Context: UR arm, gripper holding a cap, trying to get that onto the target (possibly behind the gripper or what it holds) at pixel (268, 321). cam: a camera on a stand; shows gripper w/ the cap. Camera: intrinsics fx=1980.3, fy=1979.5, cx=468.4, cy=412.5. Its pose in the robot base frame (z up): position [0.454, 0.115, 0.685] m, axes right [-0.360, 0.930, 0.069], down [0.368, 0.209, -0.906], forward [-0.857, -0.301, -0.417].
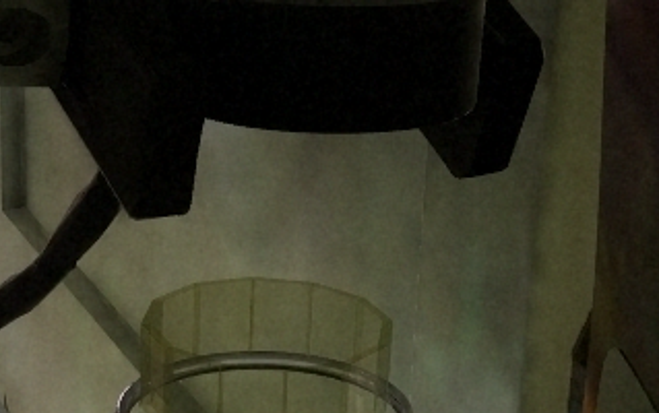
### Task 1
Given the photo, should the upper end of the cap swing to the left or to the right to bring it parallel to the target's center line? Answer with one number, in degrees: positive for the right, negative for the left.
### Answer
1
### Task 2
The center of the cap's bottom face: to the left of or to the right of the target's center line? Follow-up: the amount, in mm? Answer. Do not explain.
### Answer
Right, 6.2 mm
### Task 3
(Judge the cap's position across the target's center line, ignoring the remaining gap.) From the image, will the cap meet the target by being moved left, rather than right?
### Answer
Yes
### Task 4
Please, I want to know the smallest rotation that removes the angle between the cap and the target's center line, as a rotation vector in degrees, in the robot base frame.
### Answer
[-2, 3, 0]
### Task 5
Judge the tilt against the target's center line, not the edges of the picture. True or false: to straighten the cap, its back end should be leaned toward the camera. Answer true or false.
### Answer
true
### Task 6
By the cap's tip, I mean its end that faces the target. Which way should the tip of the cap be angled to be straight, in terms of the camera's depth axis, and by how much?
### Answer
Away from the camera, 3°
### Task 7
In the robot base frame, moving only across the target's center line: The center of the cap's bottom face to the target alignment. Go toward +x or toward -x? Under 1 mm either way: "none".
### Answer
+x
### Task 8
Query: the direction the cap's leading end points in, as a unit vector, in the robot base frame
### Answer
[0.05, 0.04, -1.00]
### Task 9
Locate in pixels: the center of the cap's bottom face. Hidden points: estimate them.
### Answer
[324, 101]
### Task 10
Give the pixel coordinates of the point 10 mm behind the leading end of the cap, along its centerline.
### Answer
[326, 21]
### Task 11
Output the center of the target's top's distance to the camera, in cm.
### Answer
26.3 cm
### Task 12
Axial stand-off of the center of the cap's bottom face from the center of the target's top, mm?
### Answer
30.2 mm
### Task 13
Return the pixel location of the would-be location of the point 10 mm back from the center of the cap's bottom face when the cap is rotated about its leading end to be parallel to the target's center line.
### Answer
[327, 22]
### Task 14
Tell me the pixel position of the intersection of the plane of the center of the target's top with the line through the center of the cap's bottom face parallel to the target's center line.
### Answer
[315, 322]
